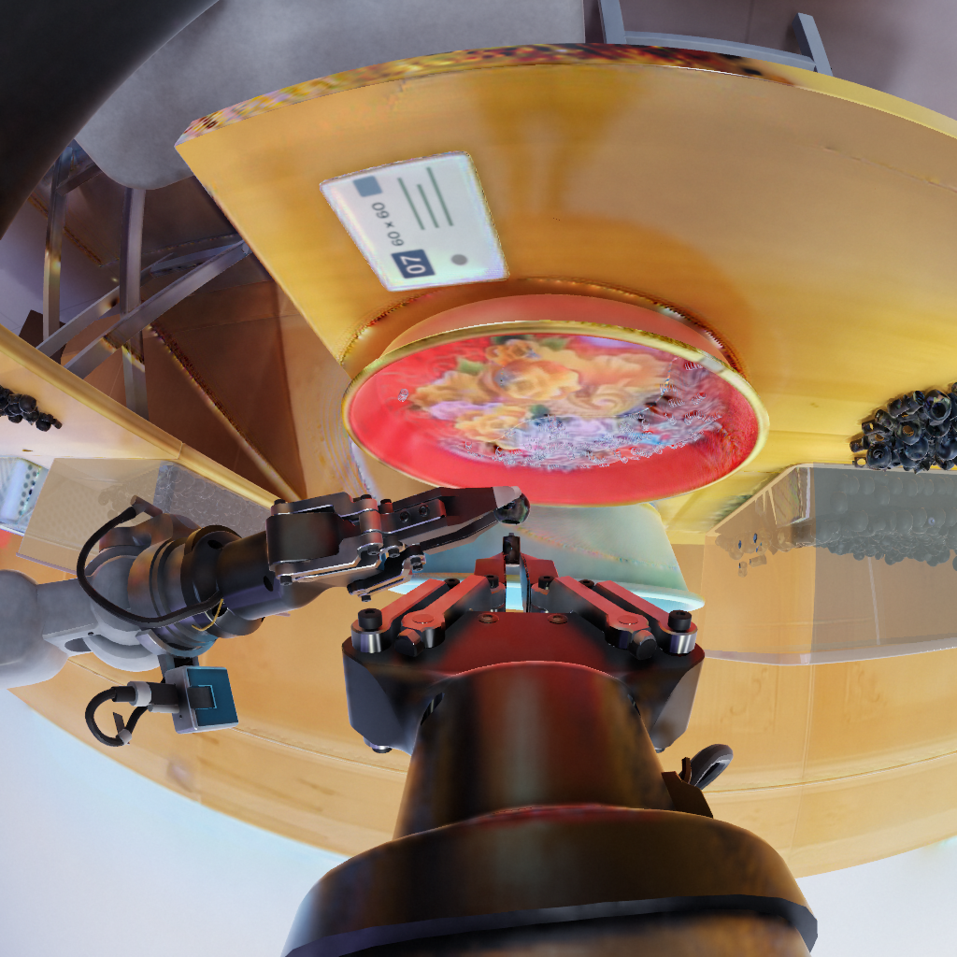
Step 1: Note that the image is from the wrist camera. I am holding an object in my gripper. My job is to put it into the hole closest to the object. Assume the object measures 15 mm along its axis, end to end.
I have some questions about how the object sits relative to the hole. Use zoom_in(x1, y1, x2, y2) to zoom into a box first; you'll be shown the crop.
zoom_in(470, 480, 570, 580)
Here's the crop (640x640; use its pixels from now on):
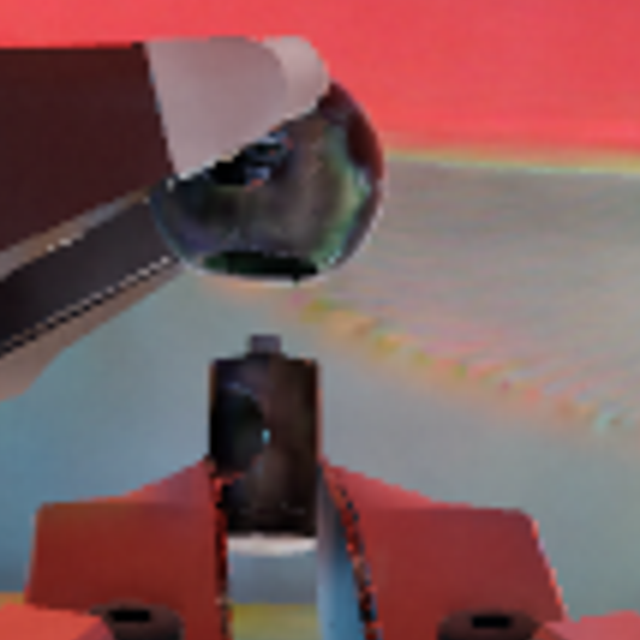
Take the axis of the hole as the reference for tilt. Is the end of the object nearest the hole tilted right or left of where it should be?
left
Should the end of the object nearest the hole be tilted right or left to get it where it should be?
right
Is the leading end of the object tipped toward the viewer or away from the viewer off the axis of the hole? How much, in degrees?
0°
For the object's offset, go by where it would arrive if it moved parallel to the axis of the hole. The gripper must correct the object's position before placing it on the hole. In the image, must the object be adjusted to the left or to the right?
To the left
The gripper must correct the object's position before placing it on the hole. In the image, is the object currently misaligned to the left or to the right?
To the right
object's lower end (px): (264, 337)
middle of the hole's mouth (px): (259, 265)
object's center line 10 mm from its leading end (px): (264, 472)
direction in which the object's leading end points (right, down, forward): [0.02, -0.95, 0.31]
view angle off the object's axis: 78°
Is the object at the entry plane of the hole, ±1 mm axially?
no
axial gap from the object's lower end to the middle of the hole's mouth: 6.3 mm
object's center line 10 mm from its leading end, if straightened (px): (254, 471)
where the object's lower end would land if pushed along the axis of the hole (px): (271, 253)
